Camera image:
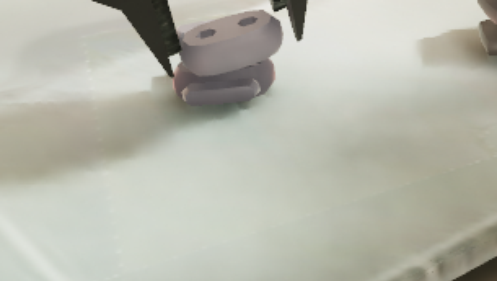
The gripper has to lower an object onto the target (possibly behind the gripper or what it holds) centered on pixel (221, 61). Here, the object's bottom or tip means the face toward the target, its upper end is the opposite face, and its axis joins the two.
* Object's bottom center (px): [235, 57]
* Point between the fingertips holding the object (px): [234, 55]
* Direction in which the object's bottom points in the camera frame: [0.21, 0.86, 0.46]
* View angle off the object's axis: 66°
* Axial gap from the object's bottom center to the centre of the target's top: 2.6 mm
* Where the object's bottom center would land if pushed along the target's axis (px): [237, 69]
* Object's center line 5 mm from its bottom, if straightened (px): [232, 35]

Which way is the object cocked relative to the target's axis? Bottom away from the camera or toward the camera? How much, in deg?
Away, 3°

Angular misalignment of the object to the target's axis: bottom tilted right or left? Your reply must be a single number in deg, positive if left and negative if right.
-7

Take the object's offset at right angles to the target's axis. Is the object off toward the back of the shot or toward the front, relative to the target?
Toward the front

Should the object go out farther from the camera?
Yes
